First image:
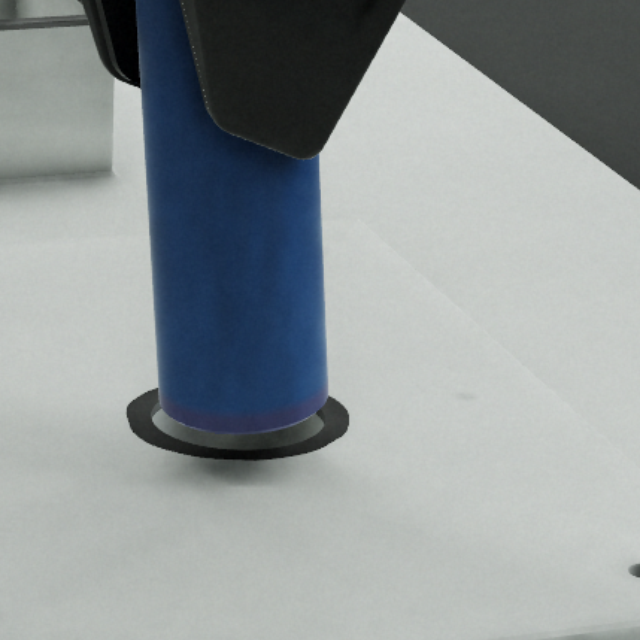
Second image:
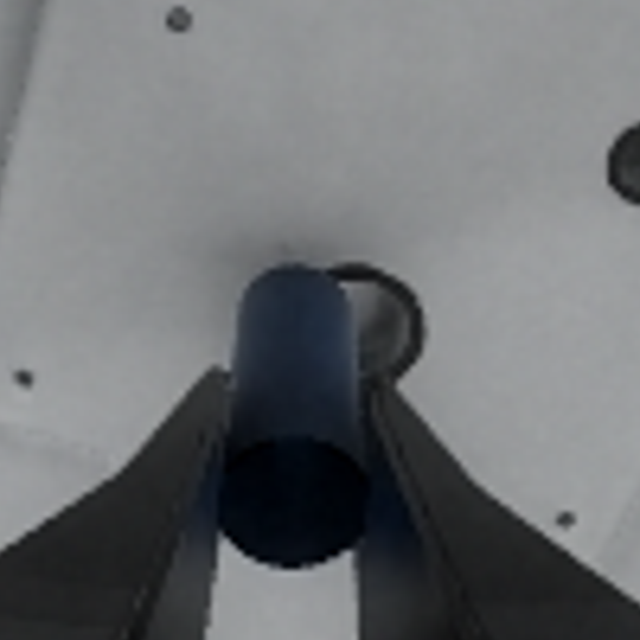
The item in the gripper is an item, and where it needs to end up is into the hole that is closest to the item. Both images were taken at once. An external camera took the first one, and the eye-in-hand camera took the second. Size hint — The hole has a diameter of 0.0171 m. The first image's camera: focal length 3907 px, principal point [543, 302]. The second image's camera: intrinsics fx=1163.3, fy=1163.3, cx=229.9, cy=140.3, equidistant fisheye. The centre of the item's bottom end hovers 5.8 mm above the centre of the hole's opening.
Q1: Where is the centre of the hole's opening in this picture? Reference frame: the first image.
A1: [238, 417]
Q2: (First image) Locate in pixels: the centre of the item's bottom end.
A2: [244, 400]
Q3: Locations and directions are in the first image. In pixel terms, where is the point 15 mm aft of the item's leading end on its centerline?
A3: [236, 255]
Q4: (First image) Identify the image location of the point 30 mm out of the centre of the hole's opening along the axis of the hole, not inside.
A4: [247, 126]
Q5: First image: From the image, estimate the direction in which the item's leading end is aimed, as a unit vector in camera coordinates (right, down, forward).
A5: [0.02, 0.92, 0.40]
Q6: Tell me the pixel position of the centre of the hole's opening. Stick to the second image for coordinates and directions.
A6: [352, 333]
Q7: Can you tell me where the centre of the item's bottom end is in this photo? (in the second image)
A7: [295, 317]
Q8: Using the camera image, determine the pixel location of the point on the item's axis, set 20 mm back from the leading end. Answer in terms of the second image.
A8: [294, 379]
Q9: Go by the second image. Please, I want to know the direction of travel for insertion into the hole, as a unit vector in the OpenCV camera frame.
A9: [0.06, -0.34, 0.94]
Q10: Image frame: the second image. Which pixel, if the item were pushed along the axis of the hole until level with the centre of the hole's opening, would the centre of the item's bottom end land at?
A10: [295, 298]
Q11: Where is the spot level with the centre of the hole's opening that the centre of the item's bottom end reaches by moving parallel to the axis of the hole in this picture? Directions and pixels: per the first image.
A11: [242, 457]
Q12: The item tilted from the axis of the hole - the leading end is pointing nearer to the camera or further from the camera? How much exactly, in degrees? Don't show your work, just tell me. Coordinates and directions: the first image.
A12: 3° further
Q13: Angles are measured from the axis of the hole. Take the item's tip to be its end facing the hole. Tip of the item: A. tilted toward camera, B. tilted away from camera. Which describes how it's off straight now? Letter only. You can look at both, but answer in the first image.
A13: B
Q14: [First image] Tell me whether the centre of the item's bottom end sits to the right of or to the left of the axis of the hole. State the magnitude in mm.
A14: 1 mm right
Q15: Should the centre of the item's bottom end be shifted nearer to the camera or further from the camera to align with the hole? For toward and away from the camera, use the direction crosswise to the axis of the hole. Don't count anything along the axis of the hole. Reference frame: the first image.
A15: further
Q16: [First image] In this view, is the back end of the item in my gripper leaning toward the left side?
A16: Yes
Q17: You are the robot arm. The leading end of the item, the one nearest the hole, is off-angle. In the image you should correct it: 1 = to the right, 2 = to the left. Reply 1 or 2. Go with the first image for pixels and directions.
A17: 2
